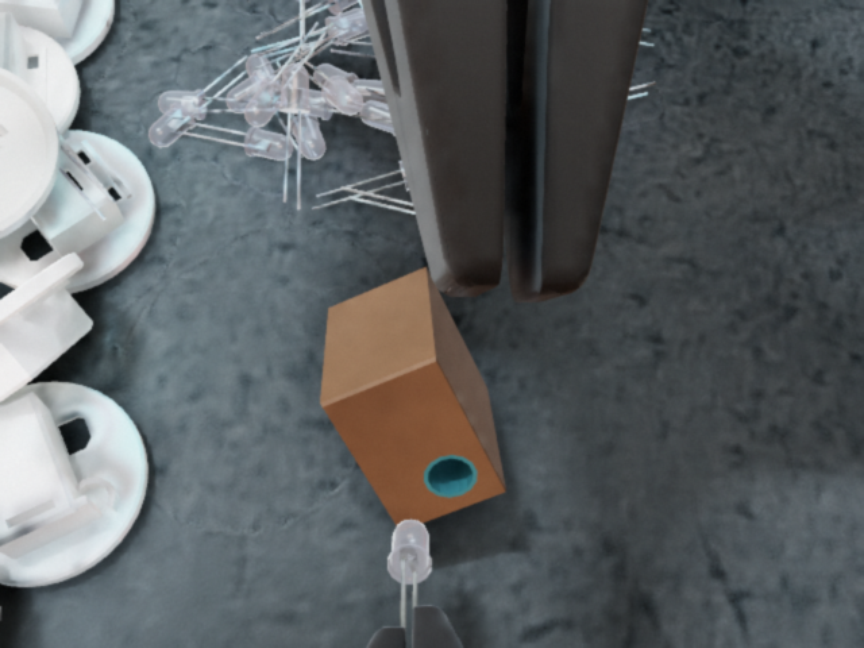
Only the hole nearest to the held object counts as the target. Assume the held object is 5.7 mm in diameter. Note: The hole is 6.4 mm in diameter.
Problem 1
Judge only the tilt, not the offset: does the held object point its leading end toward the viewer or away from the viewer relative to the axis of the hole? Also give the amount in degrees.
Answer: 8° away
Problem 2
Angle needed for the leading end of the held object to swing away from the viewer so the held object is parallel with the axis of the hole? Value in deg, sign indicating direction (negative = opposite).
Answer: -8
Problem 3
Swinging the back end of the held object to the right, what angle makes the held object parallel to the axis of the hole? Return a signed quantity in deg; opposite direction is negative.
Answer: 3
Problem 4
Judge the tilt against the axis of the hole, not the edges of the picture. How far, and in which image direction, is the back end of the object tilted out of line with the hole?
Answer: 3° to the left
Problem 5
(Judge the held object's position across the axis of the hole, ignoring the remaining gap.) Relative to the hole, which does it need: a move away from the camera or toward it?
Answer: toward
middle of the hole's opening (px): (450, 476)
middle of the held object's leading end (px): (411, 527)
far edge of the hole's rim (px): (451, 494)
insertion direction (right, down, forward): [-0.05, -0.50, 0.86]
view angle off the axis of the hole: 39°
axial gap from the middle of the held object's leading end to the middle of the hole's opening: 7 mm
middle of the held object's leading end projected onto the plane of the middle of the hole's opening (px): (409, 493)
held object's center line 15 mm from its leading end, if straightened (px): (415, 612)
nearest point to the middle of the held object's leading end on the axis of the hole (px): (454, 510)
